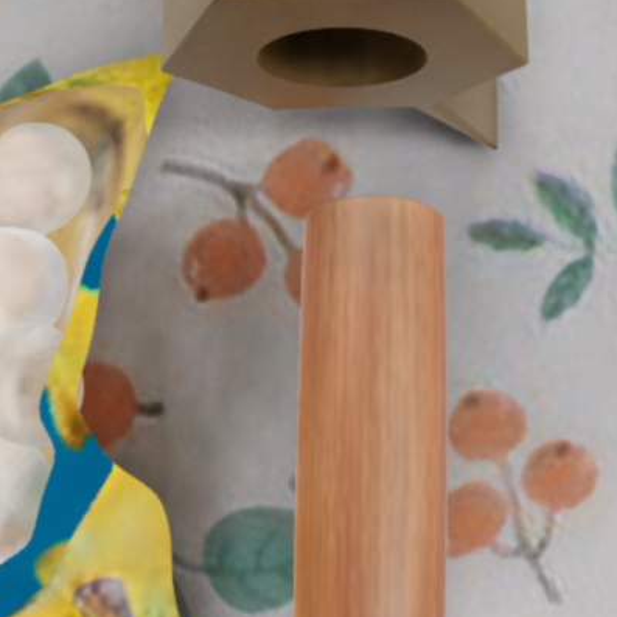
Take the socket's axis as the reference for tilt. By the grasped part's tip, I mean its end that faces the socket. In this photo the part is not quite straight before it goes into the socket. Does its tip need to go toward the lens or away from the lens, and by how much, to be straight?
Toward the lens, 12°
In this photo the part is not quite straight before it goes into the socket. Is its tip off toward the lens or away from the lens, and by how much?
Away from the lens, 12°
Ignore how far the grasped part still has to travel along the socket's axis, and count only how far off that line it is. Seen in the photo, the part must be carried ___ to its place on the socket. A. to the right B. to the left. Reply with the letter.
B
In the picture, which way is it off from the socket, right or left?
right
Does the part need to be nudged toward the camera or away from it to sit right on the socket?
Toward it
